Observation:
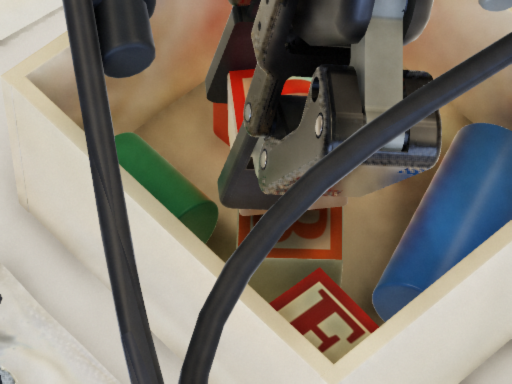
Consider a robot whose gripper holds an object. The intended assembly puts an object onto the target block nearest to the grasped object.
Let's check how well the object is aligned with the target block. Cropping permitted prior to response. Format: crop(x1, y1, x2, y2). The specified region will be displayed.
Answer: crop(160, 20, 430, 290)
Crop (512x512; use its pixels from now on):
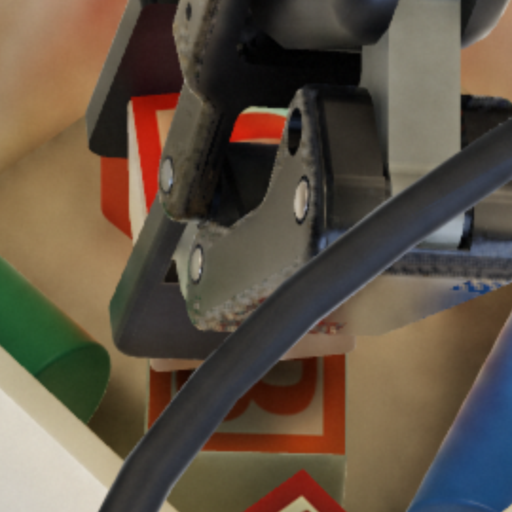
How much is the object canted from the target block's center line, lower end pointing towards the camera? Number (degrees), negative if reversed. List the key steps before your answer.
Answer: Lower end at [241, 282]
10 mm back along its center line: [242, 244]
If it were straight, that would be at [242, 243]
The difference has a component of 1.2 px nearer to the camera
At about 5.52 px/mm, that's 1.2 / 5.52 = 0.2 mm
Its upper end leans asin(0.2 / 10) = 1° that way, so its lower end points further from the camera
So: -1
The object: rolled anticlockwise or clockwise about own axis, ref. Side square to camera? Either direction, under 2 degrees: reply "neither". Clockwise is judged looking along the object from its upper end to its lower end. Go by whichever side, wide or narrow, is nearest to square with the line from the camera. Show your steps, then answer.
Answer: Across its lower end, its midline runs from [139, 292] to [342, 272]
Square to the camera, that would run from [138, 278] to [343, 285]
So it's rolled about 9° anticlockwise
So: anticlockwise
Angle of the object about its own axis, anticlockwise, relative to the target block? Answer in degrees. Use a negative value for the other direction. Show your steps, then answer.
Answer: Across its lower end, its midline runs from [139, 292] to [342, 272]
Matched to the target block, that would run from [138, 279] to [343, 284]
So it's rolled about 8° anticlockwise
So: 8
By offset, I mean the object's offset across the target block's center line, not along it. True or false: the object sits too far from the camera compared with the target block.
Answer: True
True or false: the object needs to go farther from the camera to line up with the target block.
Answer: False
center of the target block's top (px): [247, 369]
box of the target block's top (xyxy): [143, 284, 348, 457]
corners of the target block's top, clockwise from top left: [149, 284], [348, 289], [348, 457], [143, 452]
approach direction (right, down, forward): [-0.01, 0.57, 0.82]
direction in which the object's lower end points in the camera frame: [0.00, 0.55, 0.84]
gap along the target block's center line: 6.0 mm
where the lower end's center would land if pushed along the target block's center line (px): [240, 305]
